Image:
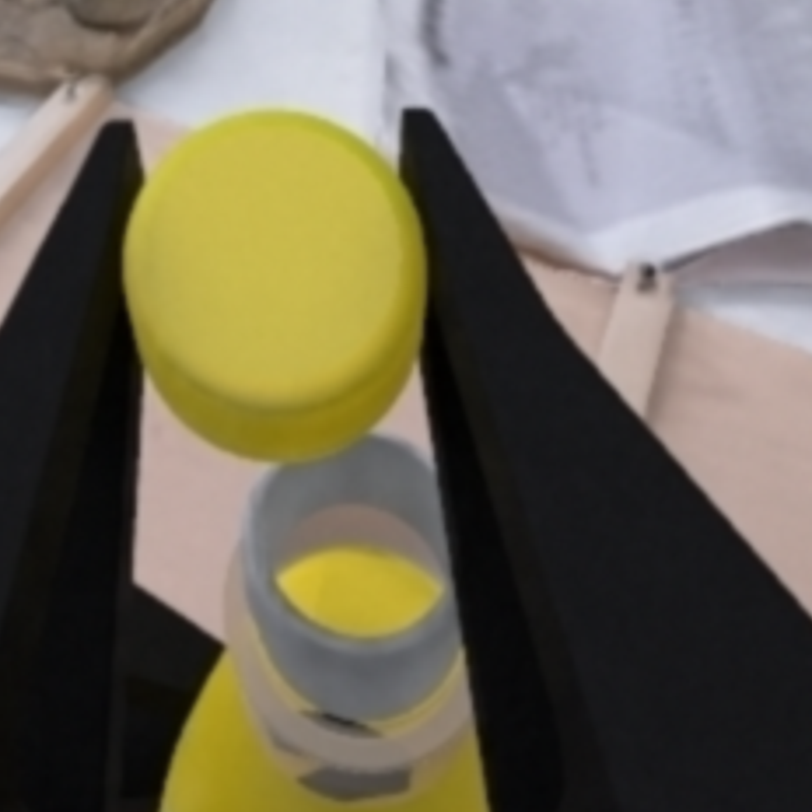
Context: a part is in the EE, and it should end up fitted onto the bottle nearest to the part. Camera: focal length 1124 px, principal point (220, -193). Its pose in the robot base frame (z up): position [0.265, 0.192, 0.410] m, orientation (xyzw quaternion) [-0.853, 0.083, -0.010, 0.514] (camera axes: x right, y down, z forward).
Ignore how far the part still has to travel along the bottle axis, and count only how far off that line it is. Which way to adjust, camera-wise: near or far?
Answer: Near.
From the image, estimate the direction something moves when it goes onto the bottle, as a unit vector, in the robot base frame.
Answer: [0.00, 0.00, -1.00]
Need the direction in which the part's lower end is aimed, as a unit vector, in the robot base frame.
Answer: [0.06, 0.36, -0.93]
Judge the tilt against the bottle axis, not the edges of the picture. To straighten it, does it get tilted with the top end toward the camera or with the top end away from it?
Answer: Top away
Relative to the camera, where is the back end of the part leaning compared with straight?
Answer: Toward the camera
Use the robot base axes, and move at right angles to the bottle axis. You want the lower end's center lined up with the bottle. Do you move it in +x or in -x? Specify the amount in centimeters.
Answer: 0.59 cm +x
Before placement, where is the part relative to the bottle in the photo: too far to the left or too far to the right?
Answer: It's too far to the left.
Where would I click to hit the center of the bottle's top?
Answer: (356, 528)
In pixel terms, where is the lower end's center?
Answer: (277, 302)
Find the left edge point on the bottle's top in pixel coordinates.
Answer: (244, 529)
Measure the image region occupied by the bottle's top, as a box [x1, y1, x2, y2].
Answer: [245, 422, 469, 654]
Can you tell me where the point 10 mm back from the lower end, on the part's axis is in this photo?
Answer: (275, 271)
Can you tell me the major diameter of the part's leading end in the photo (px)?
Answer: 301
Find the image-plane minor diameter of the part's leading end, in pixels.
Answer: 285
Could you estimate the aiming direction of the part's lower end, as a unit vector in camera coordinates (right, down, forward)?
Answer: [0.07, 0.65, 0.76]
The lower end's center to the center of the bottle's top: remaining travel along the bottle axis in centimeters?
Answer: 2.74 cm
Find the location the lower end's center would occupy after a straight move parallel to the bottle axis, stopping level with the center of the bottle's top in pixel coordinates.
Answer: (288, 455)
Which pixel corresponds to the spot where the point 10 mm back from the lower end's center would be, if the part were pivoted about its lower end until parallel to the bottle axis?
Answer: (273, 238)
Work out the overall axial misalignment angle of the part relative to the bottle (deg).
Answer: 21.3
